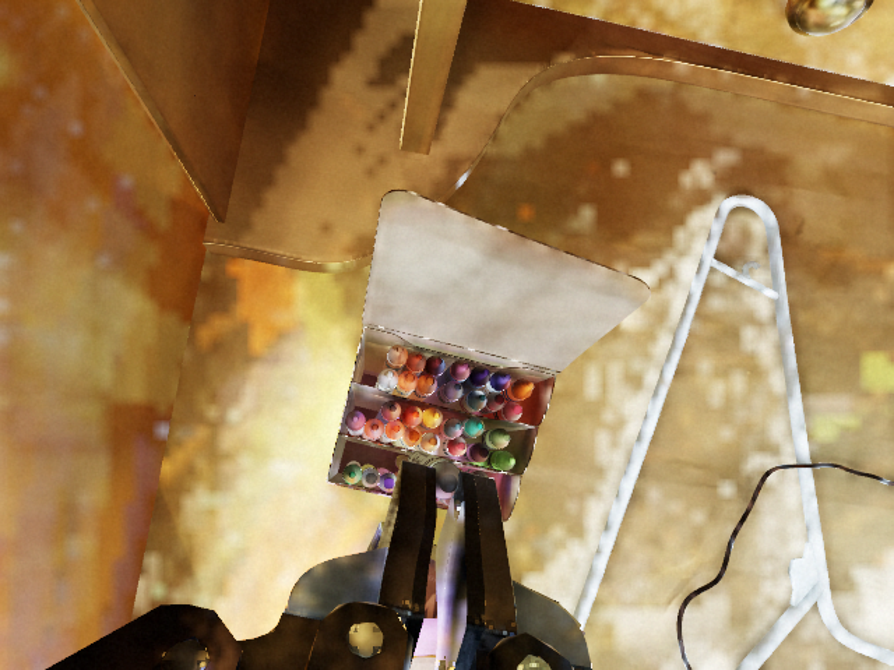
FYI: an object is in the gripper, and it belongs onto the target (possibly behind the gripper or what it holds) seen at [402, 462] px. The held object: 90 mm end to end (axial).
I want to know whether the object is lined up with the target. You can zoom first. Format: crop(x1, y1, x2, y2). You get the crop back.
crop(350, 380, 490, 520)
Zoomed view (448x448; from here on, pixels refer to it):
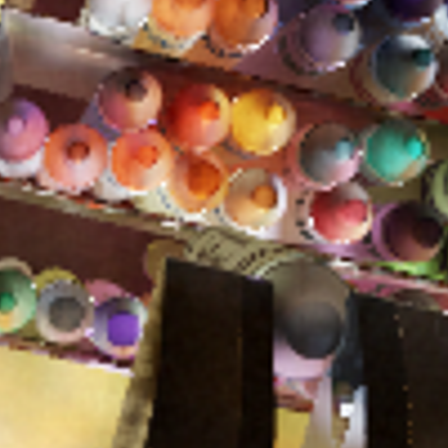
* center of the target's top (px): [167, 262]
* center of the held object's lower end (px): [217, 261]
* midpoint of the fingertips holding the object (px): [278, 412]
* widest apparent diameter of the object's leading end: 72 px
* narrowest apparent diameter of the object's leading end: 70 px
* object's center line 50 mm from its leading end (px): [257, 289]
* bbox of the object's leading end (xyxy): [182, 225, 253, 297]
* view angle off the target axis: 5°

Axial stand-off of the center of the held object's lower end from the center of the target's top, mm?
Unclear when looking along the axis: probably 95 to 126 mm. A look from the side would help.
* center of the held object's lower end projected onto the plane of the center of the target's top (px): [150, 250]
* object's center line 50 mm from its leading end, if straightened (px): [282, 271]

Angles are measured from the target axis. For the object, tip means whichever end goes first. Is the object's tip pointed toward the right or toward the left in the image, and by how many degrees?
Toward the right, 2°

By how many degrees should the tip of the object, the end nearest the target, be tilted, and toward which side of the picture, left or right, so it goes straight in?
2° to the left

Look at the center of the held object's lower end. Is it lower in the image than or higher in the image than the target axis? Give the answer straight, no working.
higher

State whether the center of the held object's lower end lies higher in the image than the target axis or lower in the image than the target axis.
higher

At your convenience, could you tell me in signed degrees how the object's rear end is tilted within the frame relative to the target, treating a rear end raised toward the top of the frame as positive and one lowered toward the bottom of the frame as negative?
-2°

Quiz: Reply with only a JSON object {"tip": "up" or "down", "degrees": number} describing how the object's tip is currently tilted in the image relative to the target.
{"tip": "up", "degrees": 2}

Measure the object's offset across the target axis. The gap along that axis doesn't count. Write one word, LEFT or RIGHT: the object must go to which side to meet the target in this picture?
RIGHT

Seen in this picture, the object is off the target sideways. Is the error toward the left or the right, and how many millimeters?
Toward the left, 3 mm
